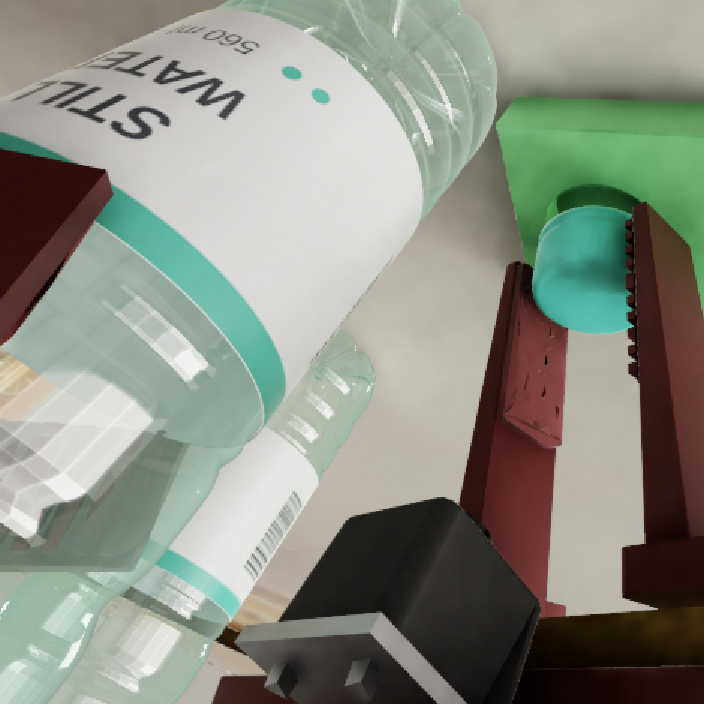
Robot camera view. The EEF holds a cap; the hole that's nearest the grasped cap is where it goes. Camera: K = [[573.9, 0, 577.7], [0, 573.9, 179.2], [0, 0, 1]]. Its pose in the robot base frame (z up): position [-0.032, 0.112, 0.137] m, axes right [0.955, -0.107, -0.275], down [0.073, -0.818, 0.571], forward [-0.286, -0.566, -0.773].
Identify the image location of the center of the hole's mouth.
(602, 233)
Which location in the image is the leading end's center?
(597, 249)
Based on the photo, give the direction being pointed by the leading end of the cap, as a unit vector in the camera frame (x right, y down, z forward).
[0.10, -0.64, 0.76]
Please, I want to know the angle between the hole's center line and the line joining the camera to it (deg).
43°
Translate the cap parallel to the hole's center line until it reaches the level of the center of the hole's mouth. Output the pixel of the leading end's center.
(603, 234)
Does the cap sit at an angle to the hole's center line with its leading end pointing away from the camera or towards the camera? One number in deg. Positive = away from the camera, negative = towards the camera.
-1
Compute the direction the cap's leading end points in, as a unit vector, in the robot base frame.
[-0.17, 0.08, -0.98]
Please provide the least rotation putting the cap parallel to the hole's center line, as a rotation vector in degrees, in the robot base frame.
[-5, -10, 0]
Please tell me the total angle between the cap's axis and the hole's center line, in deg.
11°
